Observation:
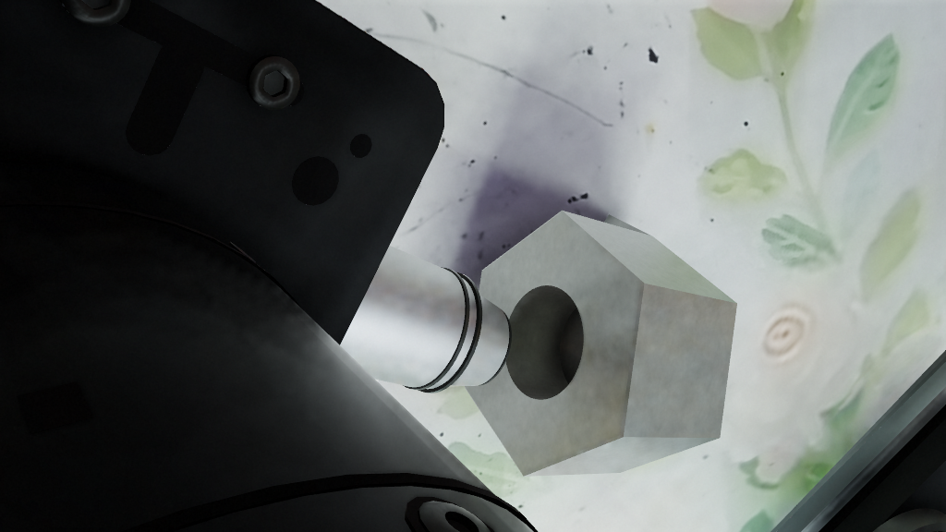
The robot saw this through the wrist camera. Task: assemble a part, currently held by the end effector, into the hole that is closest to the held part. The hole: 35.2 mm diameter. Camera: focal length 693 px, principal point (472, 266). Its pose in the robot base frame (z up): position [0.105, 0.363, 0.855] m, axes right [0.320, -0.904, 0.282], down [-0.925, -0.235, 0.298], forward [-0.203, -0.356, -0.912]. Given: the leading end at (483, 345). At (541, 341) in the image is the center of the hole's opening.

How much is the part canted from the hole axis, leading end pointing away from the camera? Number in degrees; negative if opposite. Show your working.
Leading end at (483, 345)
30 mm back along its center line: (401, 319)
If it were straight, that would be at (396, 336)
The difference has a component of 0.8 px toward the camera
At about 1.96 px/mm, that's 0.8 / 1.96 = 0.4 mm
Its tail end leans asin(0.4 / 30) = 1° that way, so its leading end points away from the camera
Answer: 1

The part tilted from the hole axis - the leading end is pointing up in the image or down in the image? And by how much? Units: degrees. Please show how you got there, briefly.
Leading end at (483, 345)
30 mm back along its center line: (401, 319)
If it were straight, that would be at (396, 336)
The difference has a component of 17.4 px up in the image
At about 3.74 px/mm, that's 17.4 / 3.74 = 4.7 mm
Its tail end leans asin(4.7 / 30) = 9° that way, so its leading end points down in the image
Answer: 9° down

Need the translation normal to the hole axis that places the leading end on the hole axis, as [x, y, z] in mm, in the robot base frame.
[3.8, -0.3, 1.0]

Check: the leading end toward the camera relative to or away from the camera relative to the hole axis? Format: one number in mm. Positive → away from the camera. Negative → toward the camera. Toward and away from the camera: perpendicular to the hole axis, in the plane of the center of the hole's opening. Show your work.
Leading end at (483, 345), hole at (541, 341)
Gap along the axis ≈ 20.6 mm
Pushed straight in, it lands at (535, 351)
Its miss has a component of 5.4 px away from the camera
Scale that way ≈ 2.21 px/mm
Offset = 5.4 / 2.21 = 2.4 mm
Answer: 2.4

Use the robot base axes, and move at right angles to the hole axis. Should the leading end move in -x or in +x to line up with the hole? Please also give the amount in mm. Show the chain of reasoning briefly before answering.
Move down in the image ≈ -3.1 mm, along [-0.93, -0.09, 0.36]
Move away from the camera ≈ -2.4 mm, along [-0.37, 0.26, -0.89]
x: -3.1 × -0.93 + -2.4 × -0.37 = 3.8 mm
Answer: 3.8 mm +x

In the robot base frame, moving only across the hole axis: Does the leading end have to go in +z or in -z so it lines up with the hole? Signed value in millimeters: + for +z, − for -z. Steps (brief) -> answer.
Move down in the image ≈ -3.1 mm, along [-0.93, -0.09, 0.36]
Move away from the camera ≈ -2.4 mm, along [-0.37, 0.26, -0.89]
z: -3.1 × 0.36 + -2.4 × -0.89 = 1.0 mm
Answer: 1.0
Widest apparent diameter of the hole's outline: 115 px
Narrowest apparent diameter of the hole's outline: 79 px
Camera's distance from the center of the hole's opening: 21.7 cm
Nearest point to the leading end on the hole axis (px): (490, 335)
